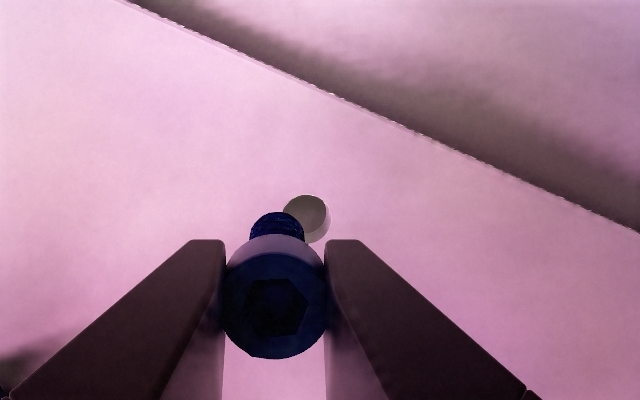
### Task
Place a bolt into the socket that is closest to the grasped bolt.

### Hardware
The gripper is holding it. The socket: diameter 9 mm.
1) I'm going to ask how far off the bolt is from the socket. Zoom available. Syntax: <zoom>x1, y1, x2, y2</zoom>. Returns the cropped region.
<zoom>200, 180, 350, 330</zoom>
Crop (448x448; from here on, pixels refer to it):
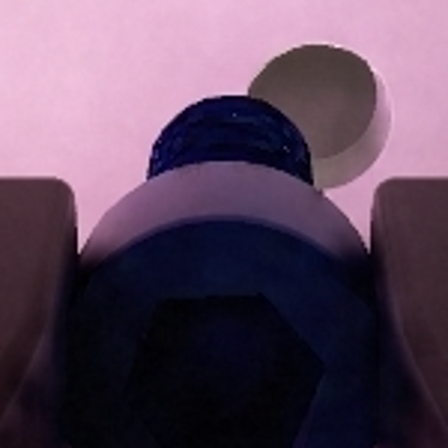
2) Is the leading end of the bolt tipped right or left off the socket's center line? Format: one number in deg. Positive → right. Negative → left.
0
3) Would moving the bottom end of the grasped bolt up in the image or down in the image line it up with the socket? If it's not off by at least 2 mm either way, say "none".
none
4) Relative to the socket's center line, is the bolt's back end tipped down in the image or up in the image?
down
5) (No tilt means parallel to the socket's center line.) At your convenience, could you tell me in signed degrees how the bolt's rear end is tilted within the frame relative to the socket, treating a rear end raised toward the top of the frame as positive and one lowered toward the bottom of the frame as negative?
-8°
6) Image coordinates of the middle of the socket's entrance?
(317,116)
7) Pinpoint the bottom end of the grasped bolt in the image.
(230,170)
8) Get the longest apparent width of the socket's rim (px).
145 px
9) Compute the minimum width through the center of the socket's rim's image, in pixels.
142 px
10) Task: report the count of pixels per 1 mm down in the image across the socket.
16.0
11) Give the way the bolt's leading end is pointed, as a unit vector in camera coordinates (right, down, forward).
[-0.04, -0.22, 0.97]
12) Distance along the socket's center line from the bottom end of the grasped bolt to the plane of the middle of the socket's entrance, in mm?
Hard to tell when looking along the axis: probably 17 to 31 mm. A look from the side would settle it.
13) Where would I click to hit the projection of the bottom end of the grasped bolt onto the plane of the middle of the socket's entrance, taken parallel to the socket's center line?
(236,120)
